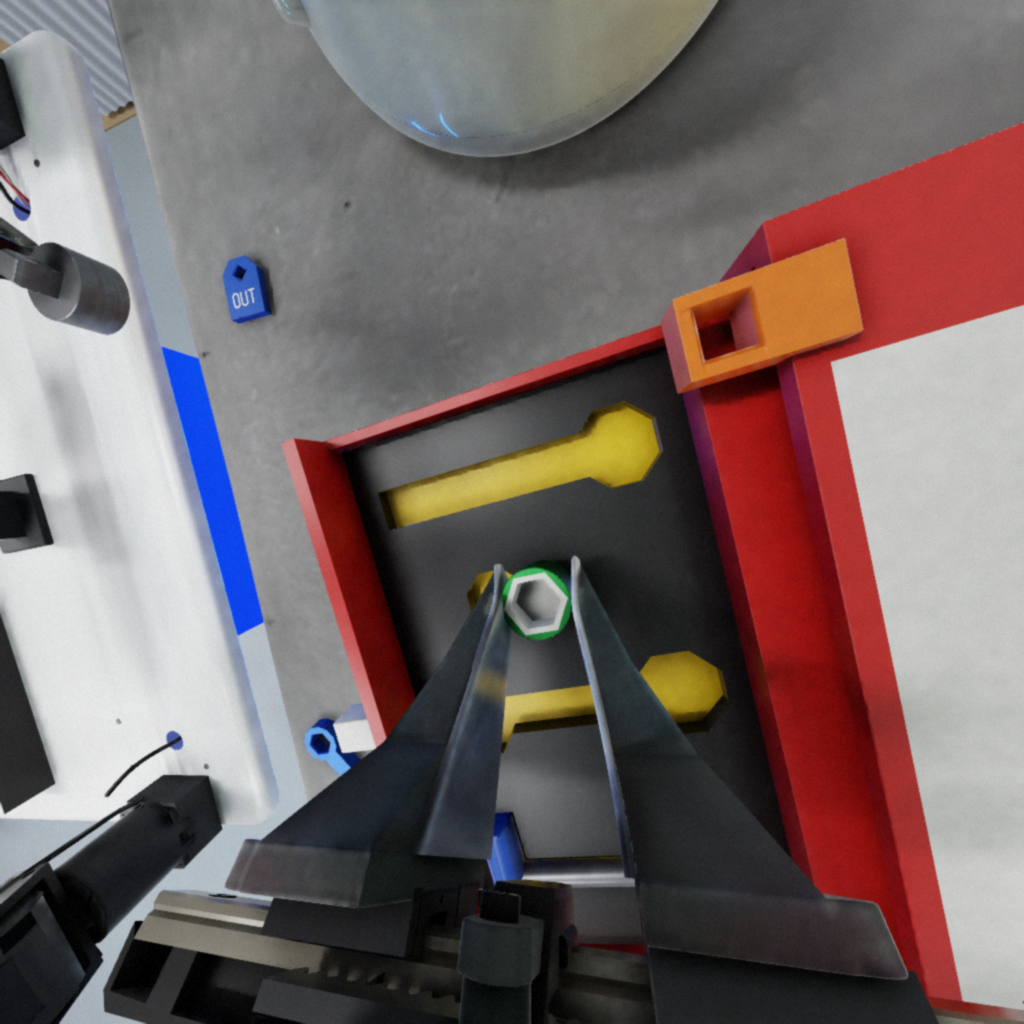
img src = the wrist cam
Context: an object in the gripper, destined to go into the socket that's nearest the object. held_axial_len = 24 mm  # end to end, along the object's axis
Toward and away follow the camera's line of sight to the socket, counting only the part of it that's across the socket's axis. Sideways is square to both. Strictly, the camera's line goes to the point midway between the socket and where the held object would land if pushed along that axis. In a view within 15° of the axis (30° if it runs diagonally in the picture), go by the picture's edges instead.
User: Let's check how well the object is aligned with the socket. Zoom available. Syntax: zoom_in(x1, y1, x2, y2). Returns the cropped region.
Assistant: zoom_in(420, 450, 660, 690)
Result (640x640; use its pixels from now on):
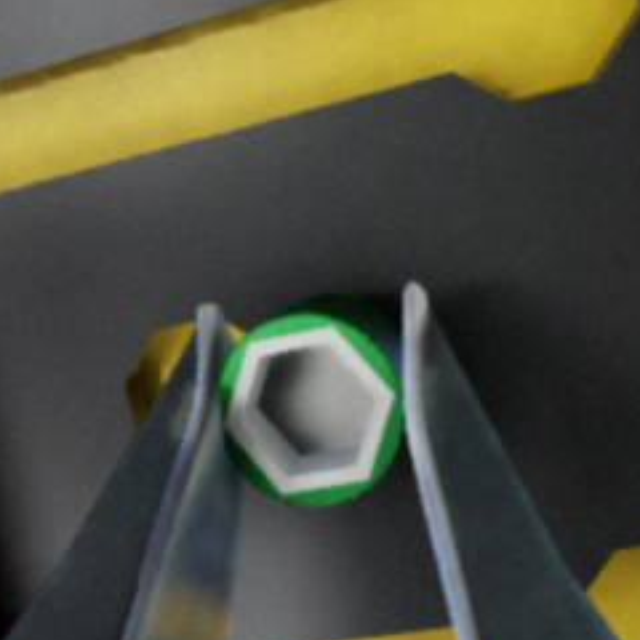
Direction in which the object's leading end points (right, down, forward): [0.22, 0.04, 0.98]
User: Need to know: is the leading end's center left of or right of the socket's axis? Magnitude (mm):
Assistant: 15 mm right
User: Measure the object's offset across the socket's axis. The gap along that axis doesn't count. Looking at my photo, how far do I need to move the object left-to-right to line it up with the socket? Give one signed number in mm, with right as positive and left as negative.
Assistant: -15 mm
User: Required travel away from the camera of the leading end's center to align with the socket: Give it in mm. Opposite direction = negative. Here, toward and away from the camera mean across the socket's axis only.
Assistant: 14
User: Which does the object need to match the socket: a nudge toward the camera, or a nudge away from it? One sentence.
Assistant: It needs a nudge away from the camera.
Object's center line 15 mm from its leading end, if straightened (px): (322, 412)
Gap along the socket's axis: 4 mm
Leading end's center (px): (333, 372)
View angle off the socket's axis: 25°
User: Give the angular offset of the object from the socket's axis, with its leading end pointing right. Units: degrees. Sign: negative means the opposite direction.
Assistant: 5
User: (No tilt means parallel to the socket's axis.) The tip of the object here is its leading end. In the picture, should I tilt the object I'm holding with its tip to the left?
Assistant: Yes
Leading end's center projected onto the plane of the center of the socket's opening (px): (335, 363)
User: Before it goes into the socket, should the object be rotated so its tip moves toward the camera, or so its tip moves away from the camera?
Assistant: It should be rotated so its tip moves toward the camera.
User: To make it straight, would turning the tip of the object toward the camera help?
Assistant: Yes
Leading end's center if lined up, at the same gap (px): (201, 410)
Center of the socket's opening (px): (207, 401)
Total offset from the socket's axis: 20 mm
